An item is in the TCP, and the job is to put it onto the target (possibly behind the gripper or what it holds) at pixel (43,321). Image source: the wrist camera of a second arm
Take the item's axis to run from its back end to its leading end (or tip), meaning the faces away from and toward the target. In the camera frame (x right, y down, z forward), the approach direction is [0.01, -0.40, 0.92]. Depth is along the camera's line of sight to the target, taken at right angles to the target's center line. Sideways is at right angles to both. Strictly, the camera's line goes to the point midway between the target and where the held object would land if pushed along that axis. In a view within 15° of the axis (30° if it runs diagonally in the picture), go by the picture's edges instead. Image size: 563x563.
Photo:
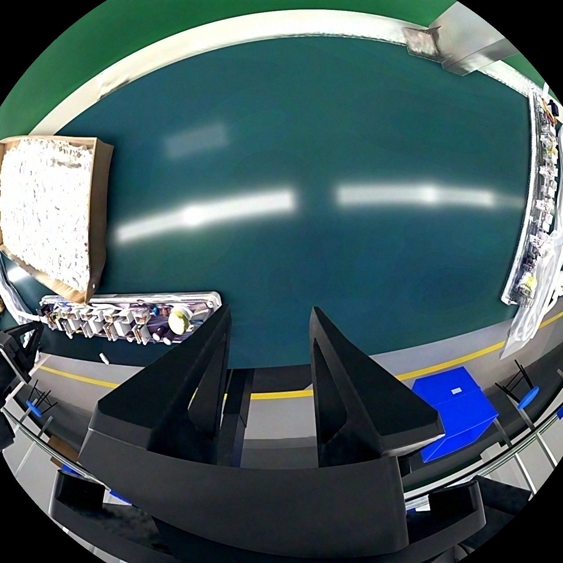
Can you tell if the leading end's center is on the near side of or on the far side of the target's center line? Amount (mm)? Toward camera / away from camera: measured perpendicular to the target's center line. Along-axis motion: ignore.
Hard to tell from this view: probably between 3.0 mm to the near side and 19.0 mm to the far side. A closer look or another angle would help.
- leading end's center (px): (40, 320)
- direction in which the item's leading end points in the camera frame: [0.02, -0.38, 0.92]
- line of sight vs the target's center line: 67.6 degrees
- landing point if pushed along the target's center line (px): (42, 319)
